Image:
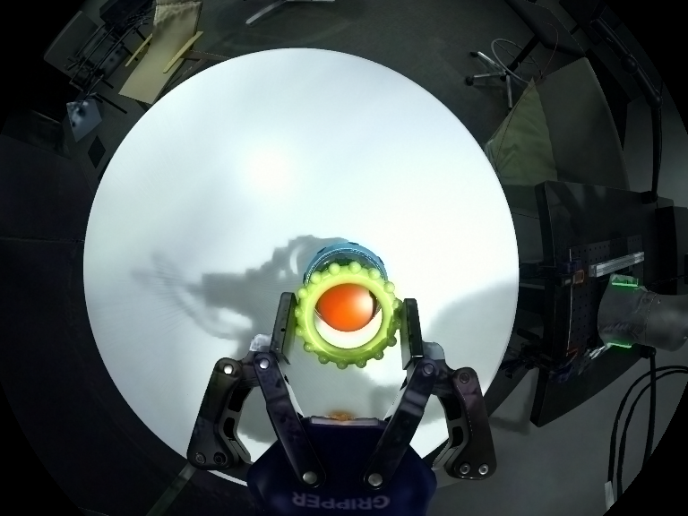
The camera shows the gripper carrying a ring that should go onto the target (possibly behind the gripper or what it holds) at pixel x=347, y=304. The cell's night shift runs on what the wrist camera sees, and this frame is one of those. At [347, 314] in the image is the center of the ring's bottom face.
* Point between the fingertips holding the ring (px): [348, 294]
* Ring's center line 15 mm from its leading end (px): [348, 320]
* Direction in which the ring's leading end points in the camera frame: [0.00, -0.03, 1.00]
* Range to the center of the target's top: 16.8 cm
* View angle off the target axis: 10°
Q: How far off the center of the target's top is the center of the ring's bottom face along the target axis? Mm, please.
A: Hard to tell when looking along the axis: roughly 0 to 12 mm. A look from the side would help.
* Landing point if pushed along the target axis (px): [347, 311]
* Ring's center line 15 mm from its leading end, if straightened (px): [348, 319]
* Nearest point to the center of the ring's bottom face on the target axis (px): [347, 306]
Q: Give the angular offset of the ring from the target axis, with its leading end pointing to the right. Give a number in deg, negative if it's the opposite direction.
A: 0
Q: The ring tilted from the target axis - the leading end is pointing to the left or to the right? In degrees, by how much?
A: 0°
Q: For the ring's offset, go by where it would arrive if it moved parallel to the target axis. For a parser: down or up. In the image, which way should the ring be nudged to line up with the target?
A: up
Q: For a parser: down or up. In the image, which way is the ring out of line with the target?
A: down
